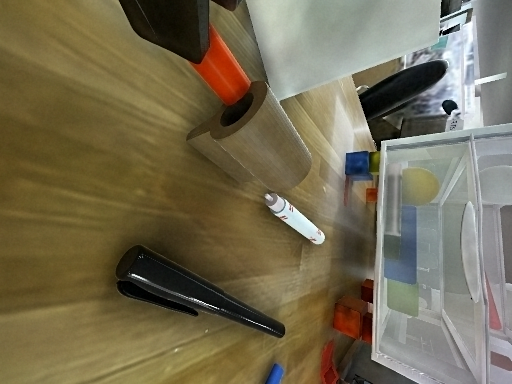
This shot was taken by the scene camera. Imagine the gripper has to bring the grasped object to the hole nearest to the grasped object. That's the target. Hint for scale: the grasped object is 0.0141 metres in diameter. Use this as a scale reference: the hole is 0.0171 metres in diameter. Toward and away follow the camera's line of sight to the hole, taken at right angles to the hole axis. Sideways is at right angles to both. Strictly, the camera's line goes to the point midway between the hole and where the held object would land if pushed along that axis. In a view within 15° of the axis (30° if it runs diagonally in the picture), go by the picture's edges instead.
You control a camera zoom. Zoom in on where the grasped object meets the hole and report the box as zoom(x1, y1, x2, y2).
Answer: zoom(170, 10, 300, 140)
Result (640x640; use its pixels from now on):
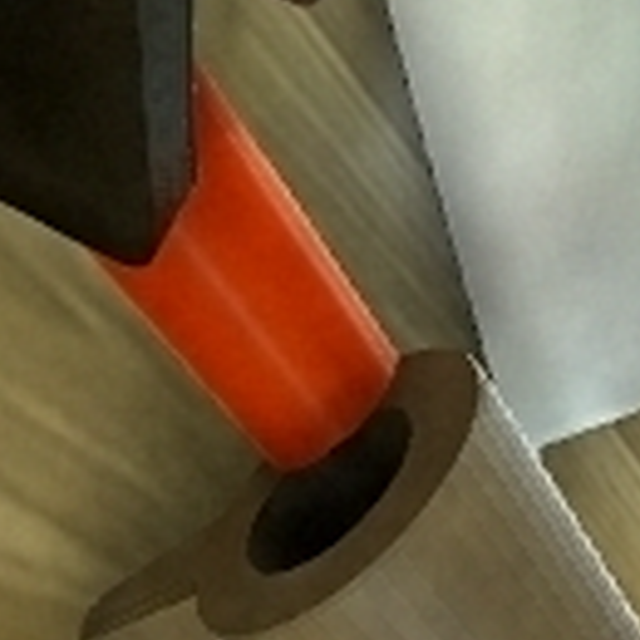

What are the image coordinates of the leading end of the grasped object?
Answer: (333, 409)

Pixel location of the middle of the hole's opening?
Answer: (325, 489)

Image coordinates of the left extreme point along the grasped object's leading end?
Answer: (275, 467)

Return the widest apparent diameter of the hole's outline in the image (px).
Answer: 219 px

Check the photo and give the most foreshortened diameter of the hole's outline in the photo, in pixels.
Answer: 87 px

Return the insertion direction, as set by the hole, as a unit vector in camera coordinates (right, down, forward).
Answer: [0.57, 0.46, 0.68]

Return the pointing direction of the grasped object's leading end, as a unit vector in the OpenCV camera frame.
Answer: [0.57, 0.46, 0.68]

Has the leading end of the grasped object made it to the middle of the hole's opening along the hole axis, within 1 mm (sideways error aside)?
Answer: Yes

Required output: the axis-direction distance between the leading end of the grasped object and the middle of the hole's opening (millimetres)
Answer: 0.1 mm

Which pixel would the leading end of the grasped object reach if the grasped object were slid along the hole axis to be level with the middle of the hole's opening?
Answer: (334, 411)

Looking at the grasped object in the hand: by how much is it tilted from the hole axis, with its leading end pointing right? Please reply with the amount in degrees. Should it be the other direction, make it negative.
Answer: 0

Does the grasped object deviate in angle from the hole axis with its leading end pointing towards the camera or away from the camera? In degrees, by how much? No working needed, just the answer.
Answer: 0°

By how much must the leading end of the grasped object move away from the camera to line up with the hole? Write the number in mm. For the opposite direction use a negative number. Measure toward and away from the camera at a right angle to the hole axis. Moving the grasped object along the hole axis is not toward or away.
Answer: -10.5

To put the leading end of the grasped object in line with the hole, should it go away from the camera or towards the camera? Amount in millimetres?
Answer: Towards, 10.5 mm
